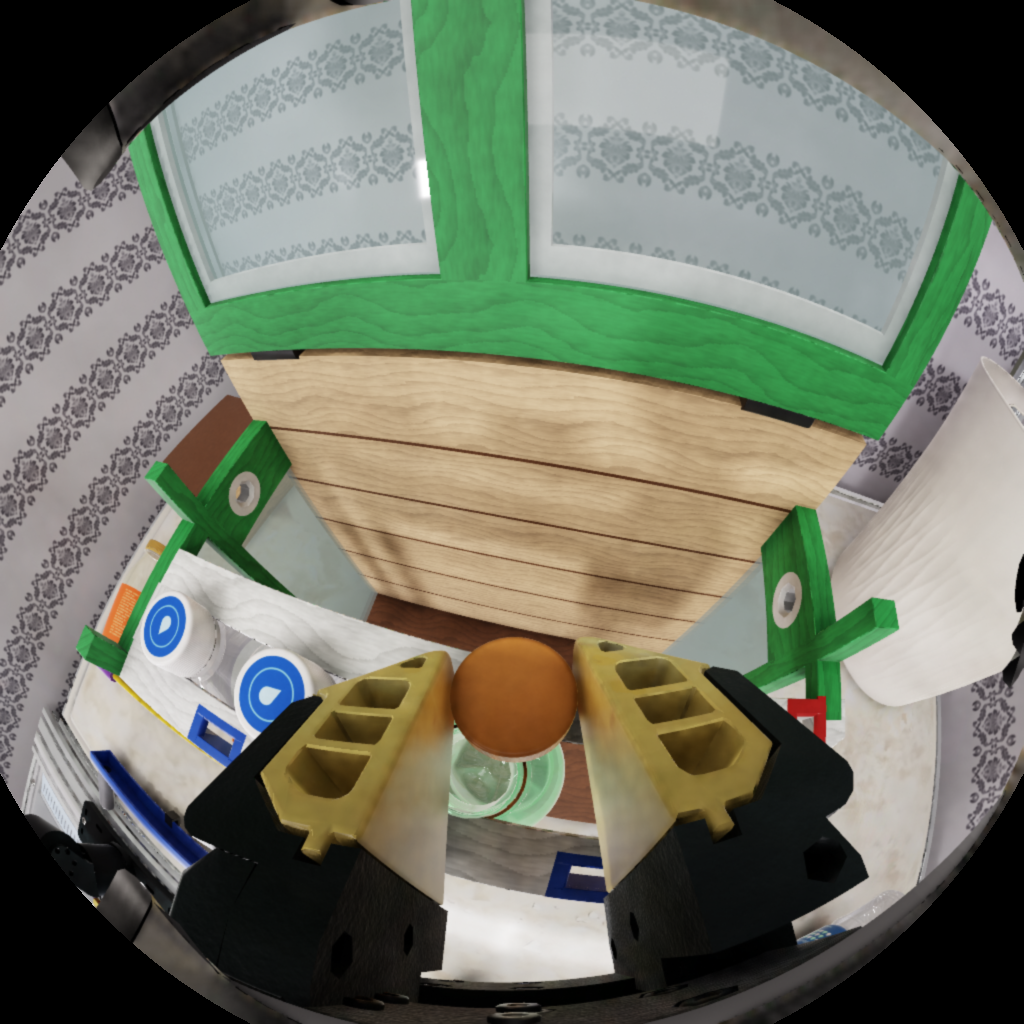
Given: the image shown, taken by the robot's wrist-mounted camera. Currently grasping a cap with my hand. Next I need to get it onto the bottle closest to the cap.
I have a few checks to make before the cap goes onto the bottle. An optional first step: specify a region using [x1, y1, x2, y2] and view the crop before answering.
[340, 530, 680, 870]
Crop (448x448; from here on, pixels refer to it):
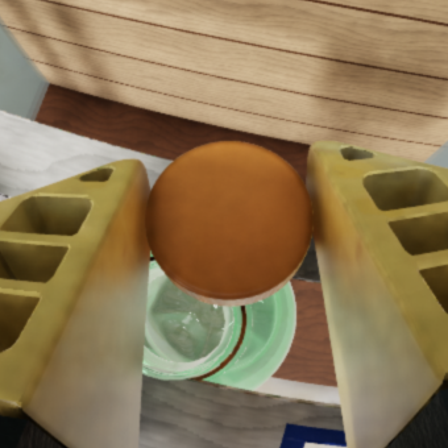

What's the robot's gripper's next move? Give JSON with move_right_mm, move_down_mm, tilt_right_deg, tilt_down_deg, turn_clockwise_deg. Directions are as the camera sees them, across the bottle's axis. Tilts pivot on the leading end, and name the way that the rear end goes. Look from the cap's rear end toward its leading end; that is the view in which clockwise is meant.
{"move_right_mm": -12.0, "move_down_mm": 18.1, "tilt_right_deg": 0, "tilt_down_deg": 5, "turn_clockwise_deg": 0}

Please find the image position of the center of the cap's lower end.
(230, 231)

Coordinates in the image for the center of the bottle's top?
(167, 320)

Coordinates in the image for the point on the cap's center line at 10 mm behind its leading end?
(229, 219)

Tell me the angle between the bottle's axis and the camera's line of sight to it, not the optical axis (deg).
8

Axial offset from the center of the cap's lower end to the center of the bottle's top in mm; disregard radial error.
Can't tell exactly when looking along the axis: about 0 to 8 mm. A side view would help.

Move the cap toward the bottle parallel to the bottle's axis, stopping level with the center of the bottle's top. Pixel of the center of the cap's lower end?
(230, 232)
